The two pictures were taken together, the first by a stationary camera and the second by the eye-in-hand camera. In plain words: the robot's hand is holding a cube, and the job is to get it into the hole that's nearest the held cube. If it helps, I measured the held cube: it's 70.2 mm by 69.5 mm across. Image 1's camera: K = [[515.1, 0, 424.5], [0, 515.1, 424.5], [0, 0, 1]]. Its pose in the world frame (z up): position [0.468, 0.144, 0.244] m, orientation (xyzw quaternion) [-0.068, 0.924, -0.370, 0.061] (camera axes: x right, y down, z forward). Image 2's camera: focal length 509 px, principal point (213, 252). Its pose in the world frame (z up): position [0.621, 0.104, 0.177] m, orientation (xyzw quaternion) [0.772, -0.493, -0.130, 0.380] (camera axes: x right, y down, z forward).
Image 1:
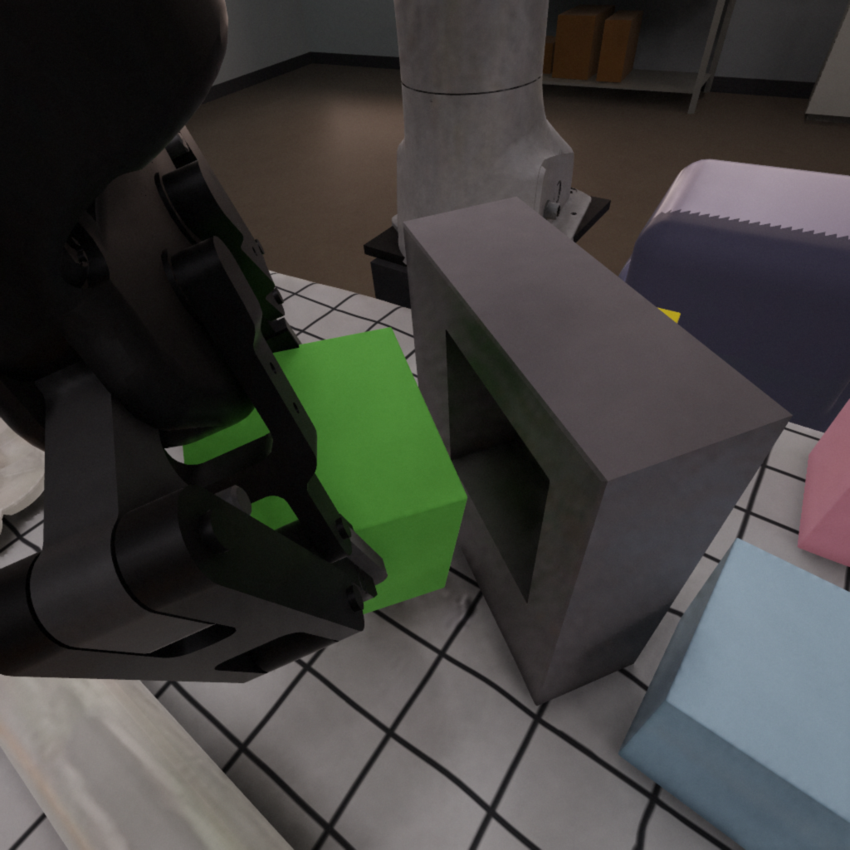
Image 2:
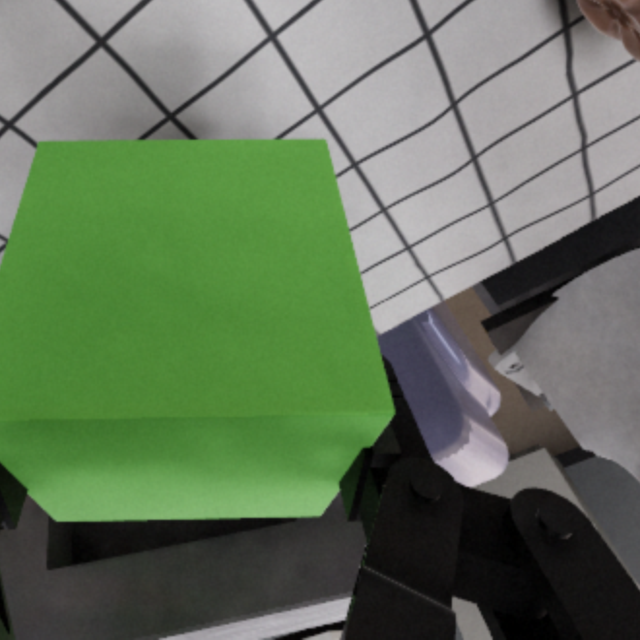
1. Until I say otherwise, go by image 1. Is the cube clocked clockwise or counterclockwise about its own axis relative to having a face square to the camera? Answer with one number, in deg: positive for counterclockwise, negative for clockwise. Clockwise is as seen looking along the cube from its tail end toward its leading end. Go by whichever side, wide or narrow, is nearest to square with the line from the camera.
31
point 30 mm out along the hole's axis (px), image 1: (407, 493)
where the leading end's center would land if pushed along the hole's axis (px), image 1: (475, 444)
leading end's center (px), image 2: (190, 394)
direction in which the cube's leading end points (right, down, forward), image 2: [-0.01, 0.63, 0.77]
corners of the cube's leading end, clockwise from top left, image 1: (391, 325), (468, 497), (445, 587), (390, 441)
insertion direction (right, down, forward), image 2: [0.01, 0.69, 0.73]
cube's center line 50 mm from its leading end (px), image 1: (279, 499)
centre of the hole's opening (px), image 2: (162, 426)
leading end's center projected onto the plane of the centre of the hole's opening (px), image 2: (193, 425)
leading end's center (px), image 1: (419, 462)
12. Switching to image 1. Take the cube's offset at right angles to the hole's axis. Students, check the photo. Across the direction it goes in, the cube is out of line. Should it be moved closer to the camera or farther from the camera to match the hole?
Closer
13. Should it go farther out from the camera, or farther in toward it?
Farther in toward the camera, 5.0 mm.
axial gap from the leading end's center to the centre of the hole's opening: 21.7 mm
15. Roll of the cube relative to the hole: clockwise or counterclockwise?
clockwise
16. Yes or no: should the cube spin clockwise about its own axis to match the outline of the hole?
no
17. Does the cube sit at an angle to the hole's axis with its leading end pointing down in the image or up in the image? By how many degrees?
down, 3°
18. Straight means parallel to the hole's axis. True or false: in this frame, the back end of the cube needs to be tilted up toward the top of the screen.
False
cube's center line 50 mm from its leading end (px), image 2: (184, 304)
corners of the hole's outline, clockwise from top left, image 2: (55, 352), (245, 323), (298, 520), (46, 570)
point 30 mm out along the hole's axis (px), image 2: (153, 381)
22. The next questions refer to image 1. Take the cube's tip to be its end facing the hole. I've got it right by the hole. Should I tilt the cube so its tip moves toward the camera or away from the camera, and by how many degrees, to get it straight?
Tip toward the camera, 3°
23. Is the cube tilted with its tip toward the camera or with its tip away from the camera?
It's tilted 3° with its tip away from the camera.
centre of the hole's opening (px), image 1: (486, 467)
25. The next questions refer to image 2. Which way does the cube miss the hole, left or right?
right
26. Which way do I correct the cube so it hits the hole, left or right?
left
